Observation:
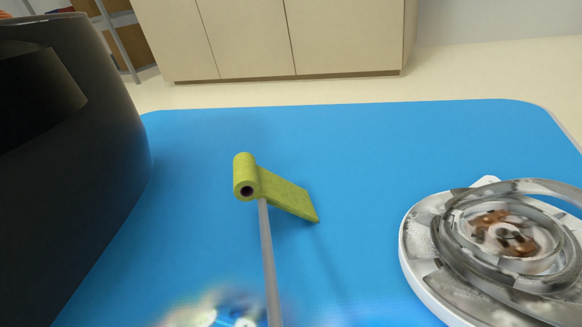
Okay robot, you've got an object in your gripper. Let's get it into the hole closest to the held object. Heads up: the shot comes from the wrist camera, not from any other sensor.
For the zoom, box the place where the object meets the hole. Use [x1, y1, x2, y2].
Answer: [200, 160, 300, 260]
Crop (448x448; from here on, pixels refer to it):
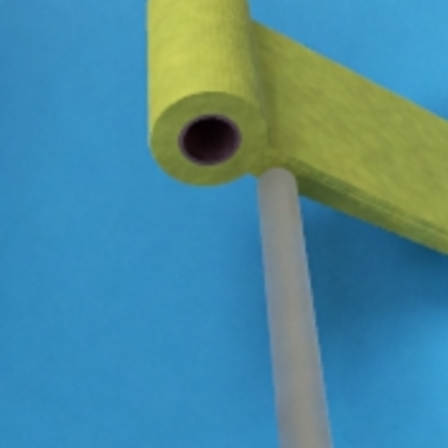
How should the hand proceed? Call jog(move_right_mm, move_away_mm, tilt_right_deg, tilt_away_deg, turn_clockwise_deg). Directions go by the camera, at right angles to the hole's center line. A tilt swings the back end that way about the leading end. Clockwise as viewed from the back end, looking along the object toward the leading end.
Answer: jog(-9.1, -8.8, 1, 6, 0)
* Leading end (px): x=276, y=183
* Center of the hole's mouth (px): x=209, y=140
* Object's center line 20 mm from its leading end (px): x=285, y=261
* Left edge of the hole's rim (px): x=182, y=143
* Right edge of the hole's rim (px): x=236, y=136
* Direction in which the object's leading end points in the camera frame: [-0.16, -0.42, 0.89]
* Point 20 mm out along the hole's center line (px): x=217, y=226
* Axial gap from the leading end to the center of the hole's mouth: 1.4 mm
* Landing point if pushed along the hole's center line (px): x=275, y=177
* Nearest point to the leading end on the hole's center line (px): x=210, y=145
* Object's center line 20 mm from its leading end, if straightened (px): x=290, y=271
